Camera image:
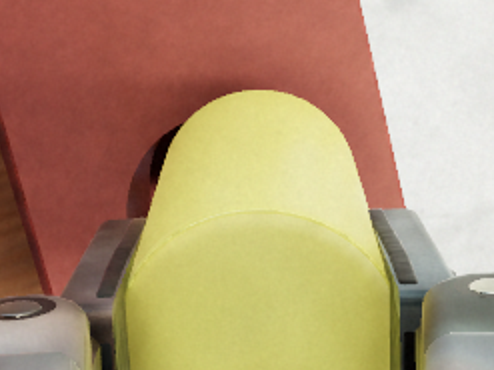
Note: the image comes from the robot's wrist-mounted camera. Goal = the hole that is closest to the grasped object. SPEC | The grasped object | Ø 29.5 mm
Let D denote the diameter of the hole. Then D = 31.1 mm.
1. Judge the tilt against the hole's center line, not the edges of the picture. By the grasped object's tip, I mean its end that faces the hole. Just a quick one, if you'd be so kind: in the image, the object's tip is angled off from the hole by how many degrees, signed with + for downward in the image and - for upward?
-8°

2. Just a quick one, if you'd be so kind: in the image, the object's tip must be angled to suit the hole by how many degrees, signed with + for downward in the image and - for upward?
+8°

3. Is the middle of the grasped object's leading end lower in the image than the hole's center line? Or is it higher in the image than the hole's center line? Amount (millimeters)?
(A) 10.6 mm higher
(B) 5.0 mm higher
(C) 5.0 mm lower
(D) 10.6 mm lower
B

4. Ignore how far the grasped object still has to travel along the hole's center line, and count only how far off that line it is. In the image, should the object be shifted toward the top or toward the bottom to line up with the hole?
Toward the bottom

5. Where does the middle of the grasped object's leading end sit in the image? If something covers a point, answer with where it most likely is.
[258, 185]

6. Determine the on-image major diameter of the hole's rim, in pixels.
198

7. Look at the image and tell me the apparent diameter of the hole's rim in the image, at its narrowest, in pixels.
194

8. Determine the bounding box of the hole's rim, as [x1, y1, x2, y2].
[126, 113, 324, 309]

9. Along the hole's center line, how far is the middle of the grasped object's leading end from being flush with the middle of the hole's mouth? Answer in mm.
Can't tell exactly from nearly end-on: roughly 0 to 12 mm. A look from the side would help.

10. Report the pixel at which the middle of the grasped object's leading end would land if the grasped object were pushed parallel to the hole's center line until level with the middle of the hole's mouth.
[258, 181]

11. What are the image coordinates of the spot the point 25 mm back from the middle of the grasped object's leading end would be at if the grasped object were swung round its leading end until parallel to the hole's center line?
[257, 213]

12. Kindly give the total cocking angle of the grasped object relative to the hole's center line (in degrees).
8
